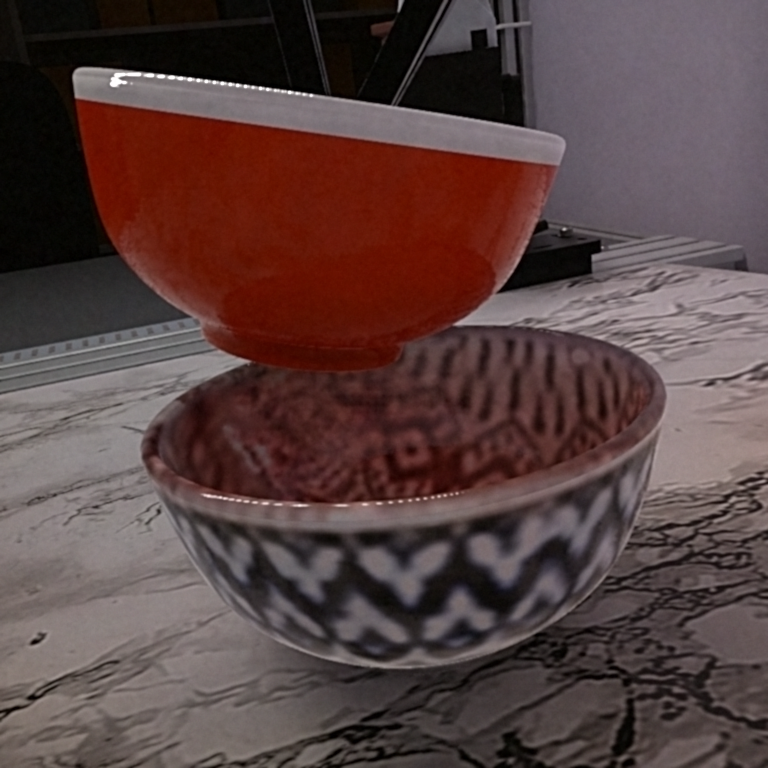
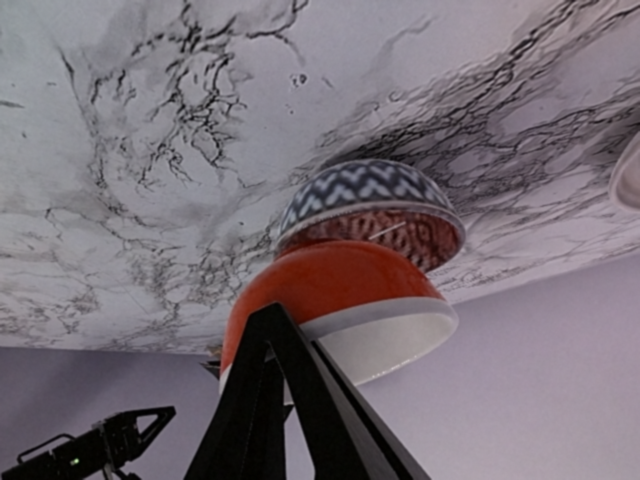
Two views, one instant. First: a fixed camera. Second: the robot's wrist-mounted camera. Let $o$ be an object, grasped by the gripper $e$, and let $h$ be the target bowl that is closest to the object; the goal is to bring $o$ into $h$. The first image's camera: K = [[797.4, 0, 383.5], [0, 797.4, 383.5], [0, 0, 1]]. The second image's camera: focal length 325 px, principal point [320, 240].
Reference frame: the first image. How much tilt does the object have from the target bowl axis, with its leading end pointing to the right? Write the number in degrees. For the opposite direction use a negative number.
-14

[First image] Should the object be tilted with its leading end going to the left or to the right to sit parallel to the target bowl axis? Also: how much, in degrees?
Right, 14°

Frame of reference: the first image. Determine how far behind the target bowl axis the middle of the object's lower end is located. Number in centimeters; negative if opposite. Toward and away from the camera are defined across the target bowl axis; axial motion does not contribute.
+3.04

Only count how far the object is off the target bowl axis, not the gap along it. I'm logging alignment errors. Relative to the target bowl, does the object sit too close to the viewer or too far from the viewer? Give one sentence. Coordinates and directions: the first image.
It sits too far from the viewer.

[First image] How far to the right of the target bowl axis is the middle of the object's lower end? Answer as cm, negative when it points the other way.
-2.21

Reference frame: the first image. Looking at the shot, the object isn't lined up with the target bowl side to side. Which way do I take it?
Right
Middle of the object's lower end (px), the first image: [302, 342]
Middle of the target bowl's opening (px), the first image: [398, 390]
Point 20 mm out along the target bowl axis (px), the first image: [388, 308]
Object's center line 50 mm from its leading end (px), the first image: [323, 150]
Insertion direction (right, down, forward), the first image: [0.12, 0.94, 0.31]
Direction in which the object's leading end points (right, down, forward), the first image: [-0.13, 0.95, 0.29]
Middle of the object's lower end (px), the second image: [312, 265]
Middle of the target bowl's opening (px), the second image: [367, 258]
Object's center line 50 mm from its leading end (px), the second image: [338, 346]
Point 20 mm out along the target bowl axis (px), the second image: [371, 288]
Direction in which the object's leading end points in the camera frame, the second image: [-0.27, -0.79, 0.56]
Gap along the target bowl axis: 0.72 cm
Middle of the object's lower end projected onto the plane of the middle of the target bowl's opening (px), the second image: [311, 254]
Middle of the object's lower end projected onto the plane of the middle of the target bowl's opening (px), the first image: [306, 367]
